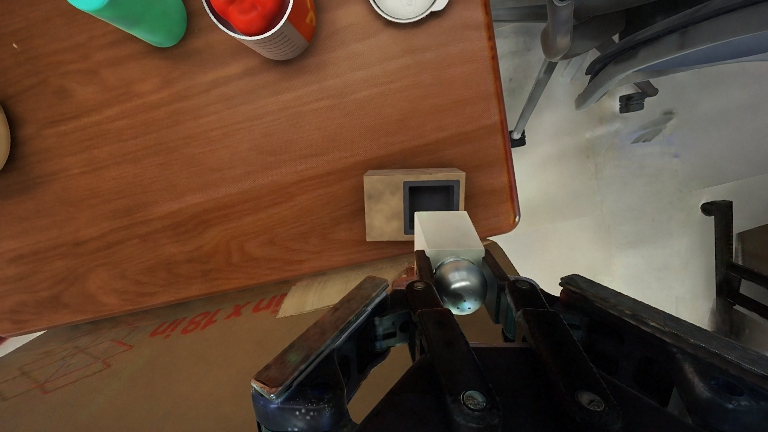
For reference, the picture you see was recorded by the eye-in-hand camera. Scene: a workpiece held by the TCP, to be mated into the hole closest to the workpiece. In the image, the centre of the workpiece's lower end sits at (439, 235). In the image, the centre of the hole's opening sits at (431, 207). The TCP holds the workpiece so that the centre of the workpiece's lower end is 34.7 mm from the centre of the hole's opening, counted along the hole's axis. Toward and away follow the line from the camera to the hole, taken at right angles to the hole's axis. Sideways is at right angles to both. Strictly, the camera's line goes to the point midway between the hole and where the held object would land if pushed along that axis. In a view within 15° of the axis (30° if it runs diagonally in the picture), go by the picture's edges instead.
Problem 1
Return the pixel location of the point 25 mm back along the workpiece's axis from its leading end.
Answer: (445, 249)
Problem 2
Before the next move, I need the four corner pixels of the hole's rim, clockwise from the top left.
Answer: (408, 186), (454, 185), (453, 229), (409, 229)
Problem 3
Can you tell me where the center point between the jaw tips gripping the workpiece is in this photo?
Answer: (450, 265)
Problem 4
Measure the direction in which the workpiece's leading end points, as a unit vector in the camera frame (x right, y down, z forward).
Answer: [0.04, -0.30, 0.95]
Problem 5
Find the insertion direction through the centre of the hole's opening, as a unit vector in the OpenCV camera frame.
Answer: [0.05, -0.24, 0.97]
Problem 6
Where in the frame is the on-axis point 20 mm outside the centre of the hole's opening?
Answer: (434, 213)
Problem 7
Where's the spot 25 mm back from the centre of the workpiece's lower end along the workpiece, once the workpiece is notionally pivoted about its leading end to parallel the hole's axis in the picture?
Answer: (445, 247)
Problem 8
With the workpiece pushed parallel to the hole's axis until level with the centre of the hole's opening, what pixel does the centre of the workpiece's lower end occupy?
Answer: (434, 221)
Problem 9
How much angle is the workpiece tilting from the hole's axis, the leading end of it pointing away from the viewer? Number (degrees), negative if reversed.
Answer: -3.7
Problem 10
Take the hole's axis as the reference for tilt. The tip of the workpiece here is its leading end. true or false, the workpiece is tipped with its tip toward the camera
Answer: true
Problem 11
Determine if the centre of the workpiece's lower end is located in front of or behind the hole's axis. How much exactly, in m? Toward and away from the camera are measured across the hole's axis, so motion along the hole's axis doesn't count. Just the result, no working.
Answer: 0.0115 m behind
